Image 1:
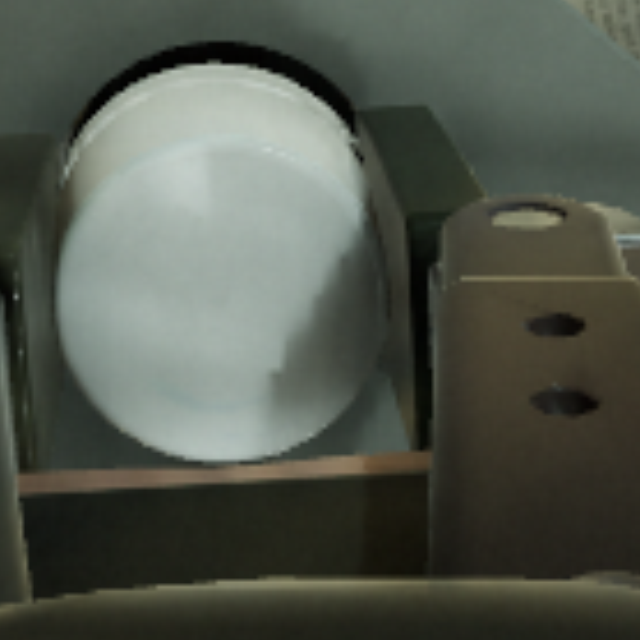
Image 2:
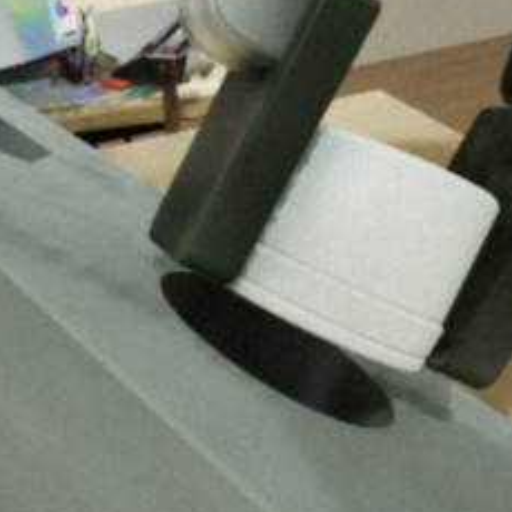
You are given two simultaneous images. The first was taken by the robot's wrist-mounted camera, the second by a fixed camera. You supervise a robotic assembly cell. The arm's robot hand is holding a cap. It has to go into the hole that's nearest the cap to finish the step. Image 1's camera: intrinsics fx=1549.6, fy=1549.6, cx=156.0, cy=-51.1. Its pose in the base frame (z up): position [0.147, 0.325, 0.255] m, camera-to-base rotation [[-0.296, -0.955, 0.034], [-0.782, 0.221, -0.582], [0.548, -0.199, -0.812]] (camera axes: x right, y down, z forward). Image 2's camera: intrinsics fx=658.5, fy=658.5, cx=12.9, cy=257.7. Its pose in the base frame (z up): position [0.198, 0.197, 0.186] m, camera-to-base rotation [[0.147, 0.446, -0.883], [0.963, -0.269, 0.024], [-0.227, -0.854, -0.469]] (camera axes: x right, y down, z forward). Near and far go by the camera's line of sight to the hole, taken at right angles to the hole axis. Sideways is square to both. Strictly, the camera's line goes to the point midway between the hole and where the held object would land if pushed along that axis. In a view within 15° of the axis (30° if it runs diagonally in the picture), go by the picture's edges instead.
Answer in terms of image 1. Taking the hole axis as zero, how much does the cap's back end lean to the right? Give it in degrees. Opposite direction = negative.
+1
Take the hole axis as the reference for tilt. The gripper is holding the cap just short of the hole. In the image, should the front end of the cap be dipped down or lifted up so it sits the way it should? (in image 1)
down
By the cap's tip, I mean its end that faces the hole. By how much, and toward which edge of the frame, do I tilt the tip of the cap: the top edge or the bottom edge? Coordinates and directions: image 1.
8° toward the bottom edge
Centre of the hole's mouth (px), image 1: [220, 216]
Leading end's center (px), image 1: [215, 223]
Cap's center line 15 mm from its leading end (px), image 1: [218, 272]
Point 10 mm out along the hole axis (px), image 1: [220, 231]
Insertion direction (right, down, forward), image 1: [0.04, 0.02, 1.00]
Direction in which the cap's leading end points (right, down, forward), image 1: [0.02, -0.12, 0.99]
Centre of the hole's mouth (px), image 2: [272, 339]
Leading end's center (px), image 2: [297, 310]
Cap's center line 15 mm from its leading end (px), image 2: [351, 215]
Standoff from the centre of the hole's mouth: 5.5 mm
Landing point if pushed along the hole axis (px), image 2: [276, 341]
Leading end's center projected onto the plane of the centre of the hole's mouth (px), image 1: [215, 214]
